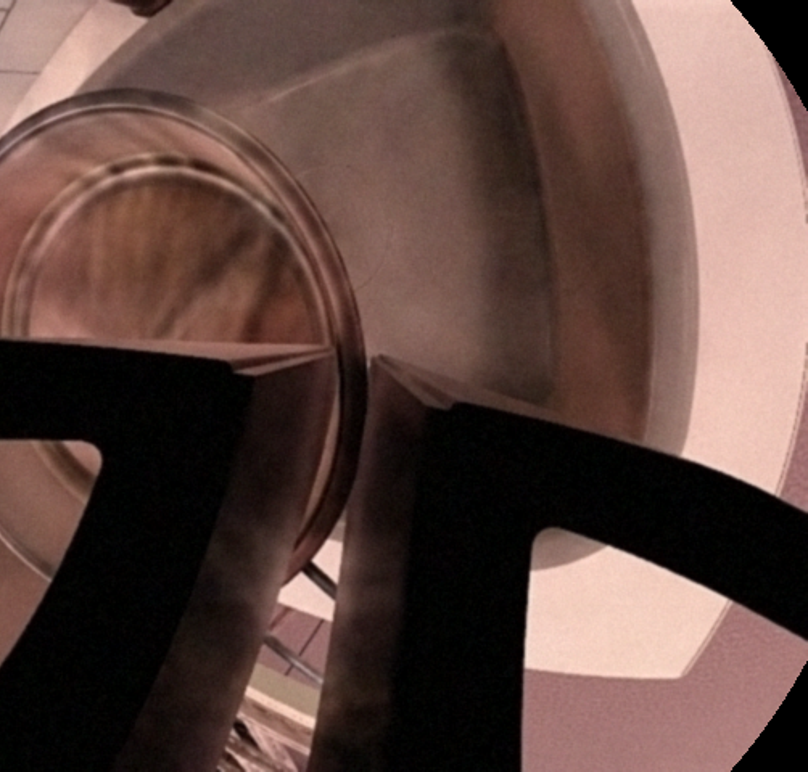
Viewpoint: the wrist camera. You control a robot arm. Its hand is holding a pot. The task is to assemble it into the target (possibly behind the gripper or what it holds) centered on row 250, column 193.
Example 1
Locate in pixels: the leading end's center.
(145, 356)
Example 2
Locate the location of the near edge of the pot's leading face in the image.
(335, 336)
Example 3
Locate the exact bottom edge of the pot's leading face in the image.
(185, 522)
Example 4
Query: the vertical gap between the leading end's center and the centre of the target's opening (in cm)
3.04
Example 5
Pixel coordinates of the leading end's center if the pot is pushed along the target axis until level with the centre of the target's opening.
(233, 328)
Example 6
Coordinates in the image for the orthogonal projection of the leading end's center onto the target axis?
(102, 261)
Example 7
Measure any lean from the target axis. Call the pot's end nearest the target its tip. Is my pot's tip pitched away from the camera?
Yes.
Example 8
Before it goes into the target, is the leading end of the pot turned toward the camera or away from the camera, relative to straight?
away
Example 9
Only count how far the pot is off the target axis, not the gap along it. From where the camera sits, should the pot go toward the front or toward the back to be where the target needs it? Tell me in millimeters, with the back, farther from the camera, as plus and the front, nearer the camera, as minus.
+10.7 mm
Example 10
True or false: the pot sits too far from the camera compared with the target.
False
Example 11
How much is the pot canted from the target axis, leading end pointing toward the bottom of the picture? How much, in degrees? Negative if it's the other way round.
+3
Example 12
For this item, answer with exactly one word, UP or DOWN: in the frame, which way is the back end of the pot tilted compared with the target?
UP
